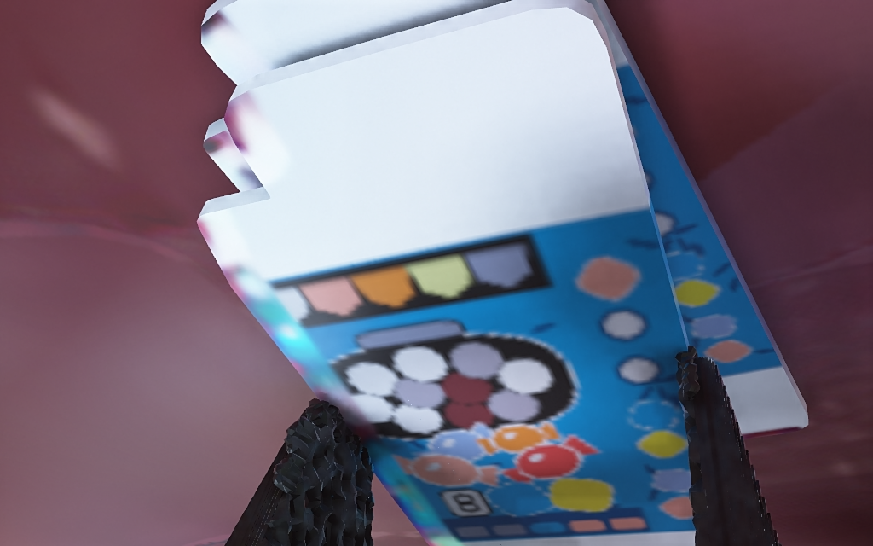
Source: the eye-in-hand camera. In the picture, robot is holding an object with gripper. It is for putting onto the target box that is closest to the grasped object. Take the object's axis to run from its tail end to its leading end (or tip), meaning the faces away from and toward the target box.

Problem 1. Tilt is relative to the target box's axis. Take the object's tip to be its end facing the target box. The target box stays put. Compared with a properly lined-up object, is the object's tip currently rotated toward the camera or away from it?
The tip is rotated 8° away from the camera.
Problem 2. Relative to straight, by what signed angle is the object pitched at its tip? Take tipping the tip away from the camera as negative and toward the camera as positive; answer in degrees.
-8°
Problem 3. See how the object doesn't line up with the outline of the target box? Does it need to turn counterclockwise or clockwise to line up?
counterclockwise
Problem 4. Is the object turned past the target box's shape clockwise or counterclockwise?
clockwise
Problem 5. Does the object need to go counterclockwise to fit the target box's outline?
Yes
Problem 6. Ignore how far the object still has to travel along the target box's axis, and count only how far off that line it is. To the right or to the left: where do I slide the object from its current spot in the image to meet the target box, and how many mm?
To the right, 4.3 mm
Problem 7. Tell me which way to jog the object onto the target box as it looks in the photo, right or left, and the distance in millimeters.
Right, 4.3 millimeters
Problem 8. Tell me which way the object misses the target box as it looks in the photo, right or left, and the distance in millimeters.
Left, 4.3 millimeters
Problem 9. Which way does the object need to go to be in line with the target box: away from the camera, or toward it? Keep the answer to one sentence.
It needs to go toward the camera.
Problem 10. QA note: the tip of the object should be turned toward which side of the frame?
Left
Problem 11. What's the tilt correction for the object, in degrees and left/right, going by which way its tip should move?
2° left
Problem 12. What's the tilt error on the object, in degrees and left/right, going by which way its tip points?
2° right
